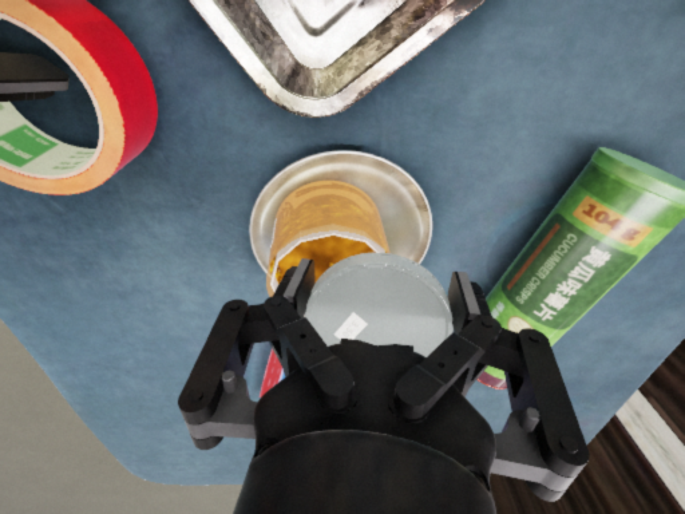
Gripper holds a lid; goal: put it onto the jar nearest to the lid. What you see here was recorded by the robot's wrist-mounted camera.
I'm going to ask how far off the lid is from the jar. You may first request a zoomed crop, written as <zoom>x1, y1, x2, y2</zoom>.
<zoom>220, 160, 510, 450</zoom>
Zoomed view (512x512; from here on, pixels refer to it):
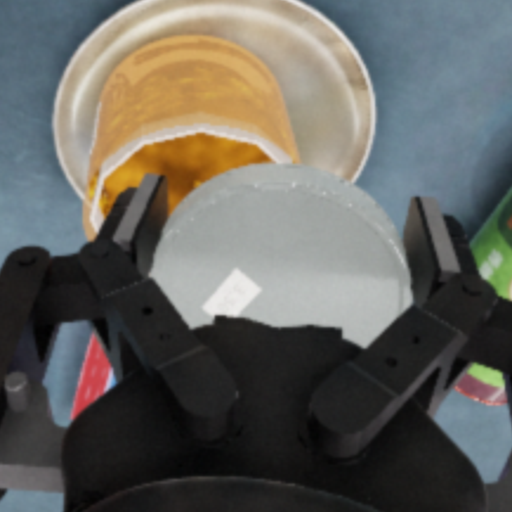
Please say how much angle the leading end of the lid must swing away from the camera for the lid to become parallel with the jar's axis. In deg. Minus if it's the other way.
-15
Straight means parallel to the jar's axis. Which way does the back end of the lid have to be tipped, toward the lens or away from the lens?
Away from the lens
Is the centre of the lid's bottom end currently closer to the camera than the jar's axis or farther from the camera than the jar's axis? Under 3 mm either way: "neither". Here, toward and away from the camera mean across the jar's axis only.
Farther
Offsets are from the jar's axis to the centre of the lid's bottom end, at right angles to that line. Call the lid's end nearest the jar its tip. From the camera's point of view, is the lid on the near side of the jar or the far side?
The far side.
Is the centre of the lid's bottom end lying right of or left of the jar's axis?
Right
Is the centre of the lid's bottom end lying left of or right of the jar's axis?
Right
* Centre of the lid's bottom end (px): (278, 277)
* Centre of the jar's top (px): (198, 218)
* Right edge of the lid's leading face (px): (407, 274)
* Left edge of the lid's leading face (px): (156, 281)
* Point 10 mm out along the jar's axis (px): (199, 237)
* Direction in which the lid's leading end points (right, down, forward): [0.12, -0.40, 0.91]
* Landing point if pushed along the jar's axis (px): (269, 227)
